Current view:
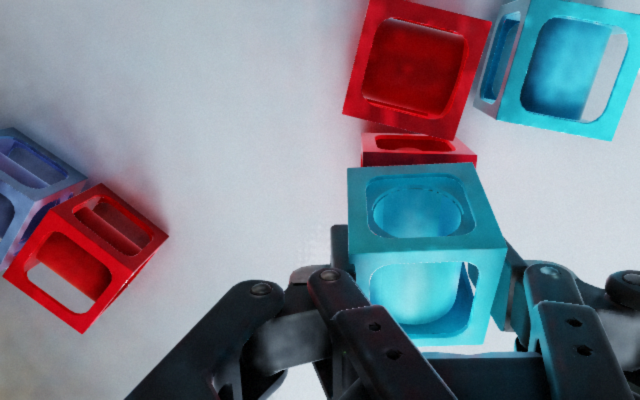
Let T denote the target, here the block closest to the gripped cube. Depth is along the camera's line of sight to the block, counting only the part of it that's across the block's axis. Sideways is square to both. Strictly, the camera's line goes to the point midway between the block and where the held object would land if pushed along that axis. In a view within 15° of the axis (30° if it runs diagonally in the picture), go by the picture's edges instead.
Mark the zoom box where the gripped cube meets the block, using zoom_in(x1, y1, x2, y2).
zoom_in(270, 70, 530, 330)
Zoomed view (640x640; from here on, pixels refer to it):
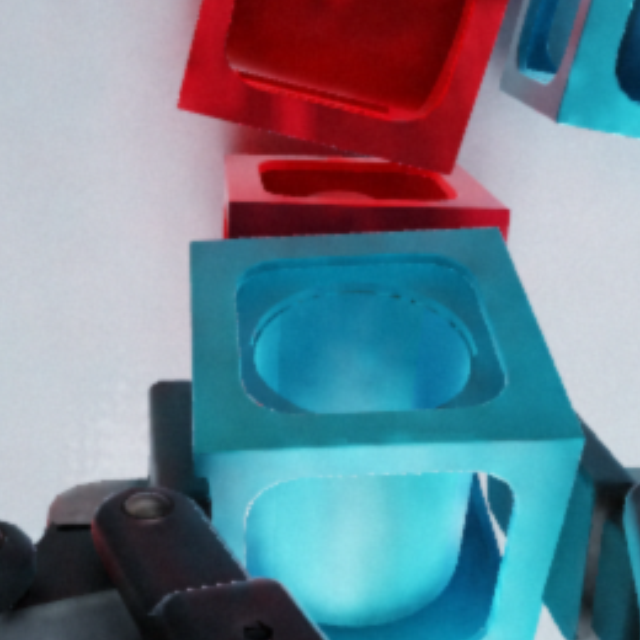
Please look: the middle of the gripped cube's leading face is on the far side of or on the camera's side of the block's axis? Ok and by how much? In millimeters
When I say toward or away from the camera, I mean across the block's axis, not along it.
camera's side, 3.0 mm
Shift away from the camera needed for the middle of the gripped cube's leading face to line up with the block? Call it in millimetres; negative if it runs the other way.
+3.0
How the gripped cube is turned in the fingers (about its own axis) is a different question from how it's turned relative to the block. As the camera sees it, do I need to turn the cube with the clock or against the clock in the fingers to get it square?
with
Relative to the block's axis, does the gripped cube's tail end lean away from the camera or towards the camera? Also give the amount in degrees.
away, 19.5°
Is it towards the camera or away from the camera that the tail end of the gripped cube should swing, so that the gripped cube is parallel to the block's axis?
towards
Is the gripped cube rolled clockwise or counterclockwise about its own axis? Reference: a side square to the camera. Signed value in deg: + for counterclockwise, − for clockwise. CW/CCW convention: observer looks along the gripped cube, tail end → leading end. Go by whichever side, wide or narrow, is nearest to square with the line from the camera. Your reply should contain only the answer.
-13.2
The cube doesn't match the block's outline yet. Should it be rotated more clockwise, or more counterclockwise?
It should be rotated more clockwise.
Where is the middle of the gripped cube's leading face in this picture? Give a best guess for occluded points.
[334, 352]
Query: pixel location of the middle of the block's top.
[360, 338]
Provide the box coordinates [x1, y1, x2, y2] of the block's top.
[220, 202, 513, 467]
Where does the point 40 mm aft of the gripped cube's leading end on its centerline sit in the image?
[379, 546]
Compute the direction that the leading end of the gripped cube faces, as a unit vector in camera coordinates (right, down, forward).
[0.00, -0.60, 0.80]
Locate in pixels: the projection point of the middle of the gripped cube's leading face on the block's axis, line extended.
[368, 360]
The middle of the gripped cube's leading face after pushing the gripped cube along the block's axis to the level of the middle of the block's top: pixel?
[328, 330]
